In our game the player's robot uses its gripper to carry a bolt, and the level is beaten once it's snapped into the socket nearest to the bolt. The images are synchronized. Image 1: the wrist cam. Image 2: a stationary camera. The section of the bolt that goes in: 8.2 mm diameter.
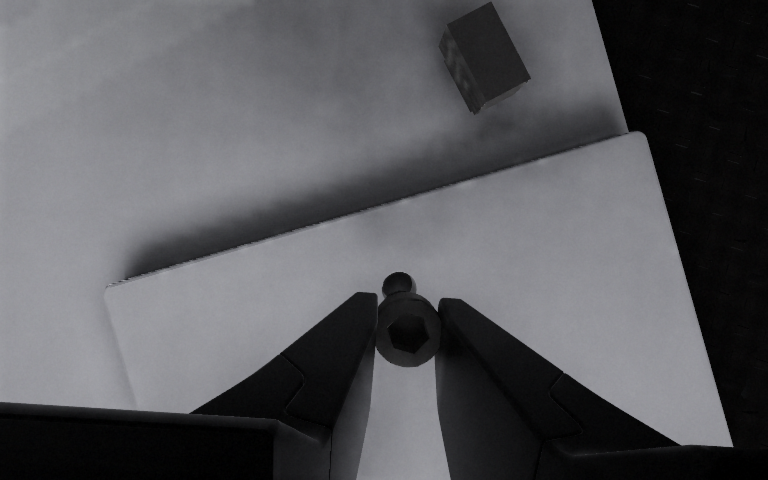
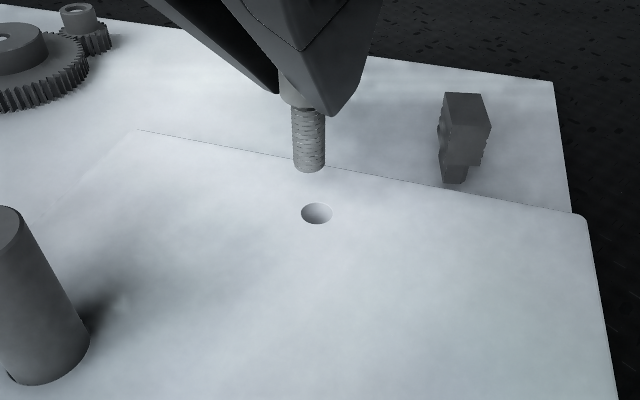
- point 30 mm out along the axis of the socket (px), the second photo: [318, 124]
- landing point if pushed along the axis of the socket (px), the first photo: [395, 298]
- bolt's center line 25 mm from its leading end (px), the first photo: [407, 329]
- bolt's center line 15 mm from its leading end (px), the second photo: [308, 113]

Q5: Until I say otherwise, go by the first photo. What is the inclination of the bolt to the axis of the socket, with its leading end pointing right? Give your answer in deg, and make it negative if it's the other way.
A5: 0

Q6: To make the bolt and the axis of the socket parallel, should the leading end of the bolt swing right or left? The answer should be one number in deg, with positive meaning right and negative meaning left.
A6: 0

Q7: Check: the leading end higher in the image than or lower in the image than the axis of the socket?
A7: lower

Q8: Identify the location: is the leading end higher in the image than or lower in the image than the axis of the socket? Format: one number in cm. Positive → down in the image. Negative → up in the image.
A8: 0.24
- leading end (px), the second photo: [309, 163]
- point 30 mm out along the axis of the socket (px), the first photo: [407, 303]
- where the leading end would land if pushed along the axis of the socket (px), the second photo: [309, 216]
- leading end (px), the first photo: [399, 307]
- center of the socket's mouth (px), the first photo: [399, 288]
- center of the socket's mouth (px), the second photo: [316, 212]
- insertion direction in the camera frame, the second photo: [-0.01, 0.74, 0.67]

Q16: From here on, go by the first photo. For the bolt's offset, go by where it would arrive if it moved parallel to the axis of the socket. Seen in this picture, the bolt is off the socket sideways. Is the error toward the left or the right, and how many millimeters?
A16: Toward the left, 1.0 mm

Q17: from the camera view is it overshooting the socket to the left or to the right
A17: to the left
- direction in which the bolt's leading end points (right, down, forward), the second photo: [0.00, 0.73, 0.68]
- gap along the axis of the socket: 1.92 cm

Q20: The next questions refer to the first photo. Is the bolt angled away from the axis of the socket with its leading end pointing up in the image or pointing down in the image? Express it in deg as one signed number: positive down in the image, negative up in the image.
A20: -1

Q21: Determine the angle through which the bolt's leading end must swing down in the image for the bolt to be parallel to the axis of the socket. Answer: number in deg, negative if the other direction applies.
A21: 1
